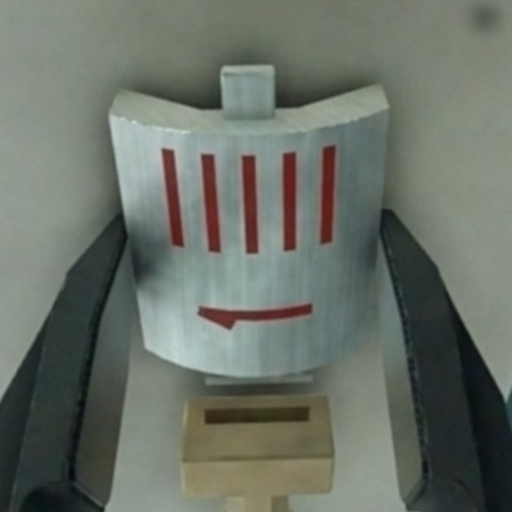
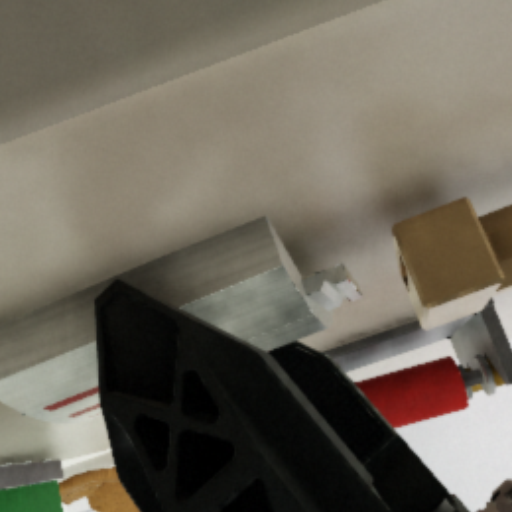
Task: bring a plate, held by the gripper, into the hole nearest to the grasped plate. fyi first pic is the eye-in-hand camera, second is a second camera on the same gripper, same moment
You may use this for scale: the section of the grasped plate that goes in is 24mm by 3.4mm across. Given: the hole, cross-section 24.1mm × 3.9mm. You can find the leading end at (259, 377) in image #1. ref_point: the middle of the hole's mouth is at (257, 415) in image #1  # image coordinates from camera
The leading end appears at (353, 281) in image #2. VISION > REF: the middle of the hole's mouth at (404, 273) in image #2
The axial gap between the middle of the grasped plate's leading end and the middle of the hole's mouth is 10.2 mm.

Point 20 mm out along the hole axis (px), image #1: (257, 353)
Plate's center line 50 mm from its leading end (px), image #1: (252, 200)
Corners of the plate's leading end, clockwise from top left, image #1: (206, 372), (311, 370), (312, 382), (205, 385)
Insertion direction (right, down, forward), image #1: [-0.02, 0.88, 0.48]
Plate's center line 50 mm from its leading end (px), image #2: (140, 365)
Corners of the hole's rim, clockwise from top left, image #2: (398, 250), (406, 269), (408, 292), (402, 276)
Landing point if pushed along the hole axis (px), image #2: (400, 264)
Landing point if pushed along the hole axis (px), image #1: (258, 407)
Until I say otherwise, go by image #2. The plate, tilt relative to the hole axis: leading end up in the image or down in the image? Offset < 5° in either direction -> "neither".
neither
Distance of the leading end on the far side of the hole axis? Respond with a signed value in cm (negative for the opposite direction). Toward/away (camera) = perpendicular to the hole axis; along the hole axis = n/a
0.00
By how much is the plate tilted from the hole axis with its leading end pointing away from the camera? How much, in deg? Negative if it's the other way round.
-1
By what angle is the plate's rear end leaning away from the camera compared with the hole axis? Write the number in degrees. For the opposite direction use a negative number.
1
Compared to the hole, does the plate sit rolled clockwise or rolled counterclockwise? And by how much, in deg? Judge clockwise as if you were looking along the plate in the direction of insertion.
Clockwise, 1°
